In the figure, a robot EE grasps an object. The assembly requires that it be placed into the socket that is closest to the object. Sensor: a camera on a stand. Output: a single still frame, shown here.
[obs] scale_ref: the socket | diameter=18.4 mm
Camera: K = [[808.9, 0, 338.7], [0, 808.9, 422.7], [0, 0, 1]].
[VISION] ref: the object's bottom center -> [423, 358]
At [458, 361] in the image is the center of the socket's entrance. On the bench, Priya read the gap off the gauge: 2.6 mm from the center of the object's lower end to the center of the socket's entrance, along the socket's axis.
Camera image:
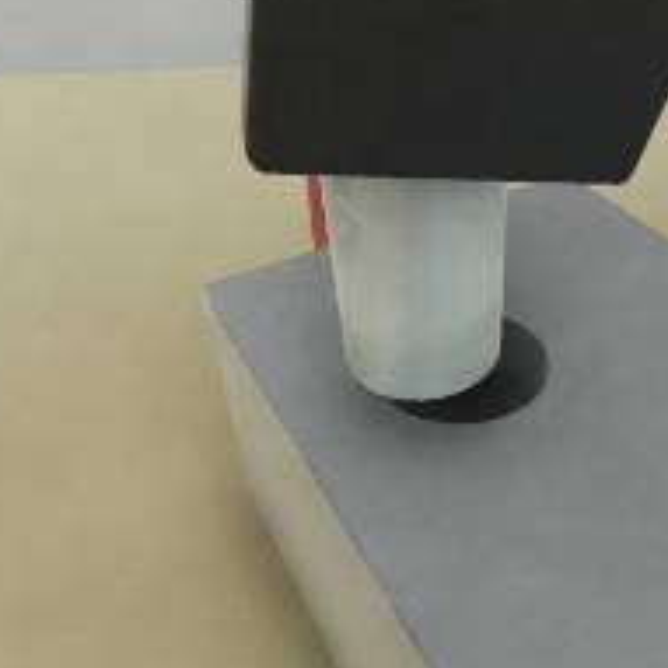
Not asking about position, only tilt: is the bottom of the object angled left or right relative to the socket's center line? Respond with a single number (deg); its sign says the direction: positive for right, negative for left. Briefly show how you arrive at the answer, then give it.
Bottom at [423, 358]
10 mm back along its center line: [417, 275]
If it were straight, that would be at [422, 272]
The difference has a component of 4.1 px left
At about 11.12 px/mm, that's 4.1 / 11.12 = 0.4 mm
Its tail end leans asin(0.4 / 10) = 2° that way, so its bottom points right
=> 2
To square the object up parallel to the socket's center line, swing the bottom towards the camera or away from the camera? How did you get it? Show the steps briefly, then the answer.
If it were straight, the object would be seen about 51° from end-on
It's seen about 48° from end-on
Its tail end leans 51 - 48 = 3° towards the camera, so its bottom points away from the camera
=> Towards
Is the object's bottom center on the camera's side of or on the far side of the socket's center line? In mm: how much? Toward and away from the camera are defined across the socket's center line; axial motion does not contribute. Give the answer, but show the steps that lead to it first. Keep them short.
Bottom at [423, 358], socket at [458, 361]
Gap along the axis ≈ 2.6 mm
Pushed straight in, it lands at [423, 378]
Its miss has a component of 16.3 px towards the camera
Scale that way ≈ 6.29 px/mm
Offset = 16.3 / 6.29 = 2.6 mm
=> Camera's side, 2.6 mm
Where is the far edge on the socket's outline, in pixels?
[457, 309]
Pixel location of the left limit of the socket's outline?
[368, 362]
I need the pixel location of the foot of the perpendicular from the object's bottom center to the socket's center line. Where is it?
[458, 342]
